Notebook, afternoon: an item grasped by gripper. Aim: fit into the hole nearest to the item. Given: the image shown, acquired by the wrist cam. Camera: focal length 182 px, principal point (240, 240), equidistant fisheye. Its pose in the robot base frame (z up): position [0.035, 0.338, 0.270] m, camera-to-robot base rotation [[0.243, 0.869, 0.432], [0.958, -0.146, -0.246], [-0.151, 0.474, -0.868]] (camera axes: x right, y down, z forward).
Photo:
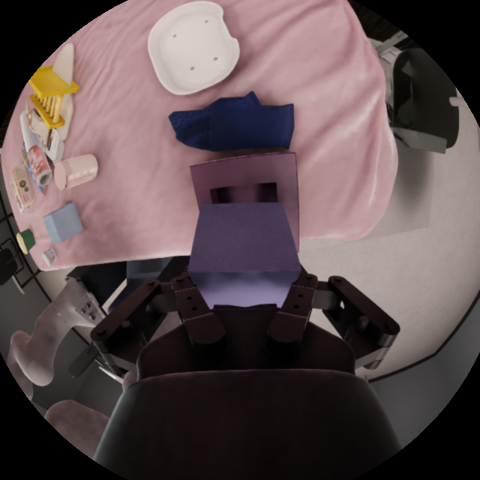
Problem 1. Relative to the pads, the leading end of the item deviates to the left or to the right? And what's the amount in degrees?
0 deg
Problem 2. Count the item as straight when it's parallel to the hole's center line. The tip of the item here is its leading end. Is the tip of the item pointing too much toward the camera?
Yes
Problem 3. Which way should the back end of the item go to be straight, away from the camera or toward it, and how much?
Toward the camera, 15 degrees.
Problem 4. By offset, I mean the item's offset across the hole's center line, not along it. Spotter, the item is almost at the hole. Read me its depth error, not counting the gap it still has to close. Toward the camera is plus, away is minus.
-4.5 mm
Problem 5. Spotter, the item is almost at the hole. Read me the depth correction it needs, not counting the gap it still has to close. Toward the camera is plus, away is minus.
+4.5 mm
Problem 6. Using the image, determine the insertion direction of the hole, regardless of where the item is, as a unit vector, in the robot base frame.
[0.00, 0.00, -1.00]
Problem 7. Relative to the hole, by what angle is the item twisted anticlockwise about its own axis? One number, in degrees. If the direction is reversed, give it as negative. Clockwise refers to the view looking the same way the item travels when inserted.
-8
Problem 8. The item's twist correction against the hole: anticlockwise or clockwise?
The twist correction is anticlockwise.
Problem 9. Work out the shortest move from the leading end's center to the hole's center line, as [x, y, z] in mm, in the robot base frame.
[-4.6, 1.2, 0.0]
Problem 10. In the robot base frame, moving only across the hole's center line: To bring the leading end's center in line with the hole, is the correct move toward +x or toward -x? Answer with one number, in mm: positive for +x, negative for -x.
-4.6
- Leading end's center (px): (242, 231)
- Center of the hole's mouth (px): (246, 216)
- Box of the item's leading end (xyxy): [201, 201, 282, 255]
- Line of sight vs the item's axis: 44 deg
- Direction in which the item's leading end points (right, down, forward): [-0.01, -0.72, 0.69]
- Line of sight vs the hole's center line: 22 deg
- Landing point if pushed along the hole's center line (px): (246, 220)
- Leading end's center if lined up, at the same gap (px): (242, 227)
